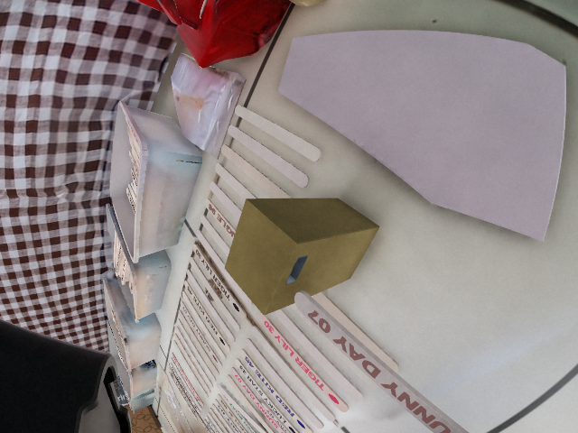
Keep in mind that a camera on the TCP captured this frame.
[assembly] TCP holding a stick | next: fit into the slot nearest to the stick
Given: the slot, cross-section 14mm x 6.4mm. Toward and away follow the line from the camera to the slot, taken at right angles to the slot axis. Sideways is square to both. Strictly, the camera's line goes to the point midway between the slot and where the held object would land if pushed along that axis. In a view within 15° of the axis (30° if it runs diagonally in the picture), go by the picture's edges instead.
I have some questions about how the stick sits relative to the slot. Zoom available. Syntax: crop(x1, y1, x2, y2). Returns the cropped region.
crop(210, 200, 350, 340)
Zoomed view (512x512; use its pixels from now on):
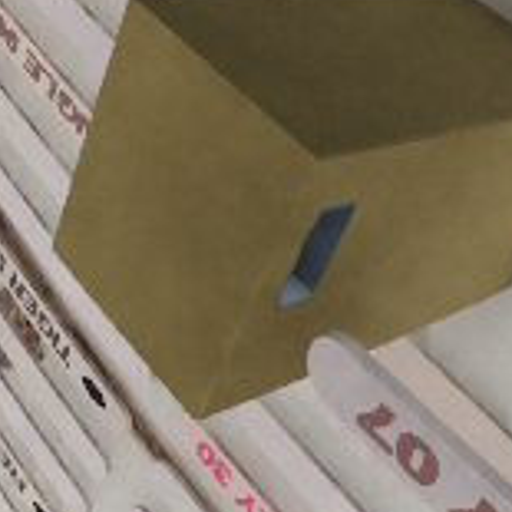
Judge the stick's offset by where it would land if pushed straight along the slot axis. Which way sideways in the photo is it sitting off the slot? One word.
left
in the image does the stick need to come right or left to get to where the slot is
right
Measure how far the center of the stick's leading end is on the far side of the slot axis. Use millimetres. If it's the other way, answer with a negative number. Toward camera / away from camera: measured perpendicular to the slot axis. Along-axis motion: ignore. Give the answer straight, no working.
+1
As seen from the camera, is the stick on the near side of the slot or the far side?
far
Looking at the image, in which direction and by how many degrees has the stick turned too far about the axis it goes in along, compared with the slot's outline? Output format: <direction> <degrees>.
counterclockwise 12
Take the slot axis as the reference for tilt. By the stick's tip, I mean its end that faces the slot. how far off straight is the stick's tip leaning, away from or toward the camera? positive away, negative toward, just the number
+4°
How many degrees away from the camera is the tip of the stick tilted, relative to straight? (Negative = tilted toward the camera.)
4°
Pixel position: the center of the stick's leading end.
(314, 347)
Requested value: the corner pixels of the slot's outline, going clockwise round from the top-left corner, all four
(319, 213), (356, 203), (311, 295), (274, 308)
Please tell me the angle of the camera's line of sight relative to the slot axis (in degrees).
64°
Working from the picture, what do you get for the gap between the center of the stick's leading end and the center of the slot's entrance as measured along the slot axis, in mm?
7 mm
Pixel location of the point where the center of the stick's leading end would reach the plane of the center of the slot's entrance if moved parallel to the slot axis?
(273, 306)
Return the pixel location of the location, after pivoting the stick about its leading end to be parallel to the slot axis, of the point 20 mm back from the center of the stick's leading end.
(441, 470)
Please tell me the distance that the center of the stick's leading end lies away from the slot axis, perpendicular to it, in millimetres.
8 mm
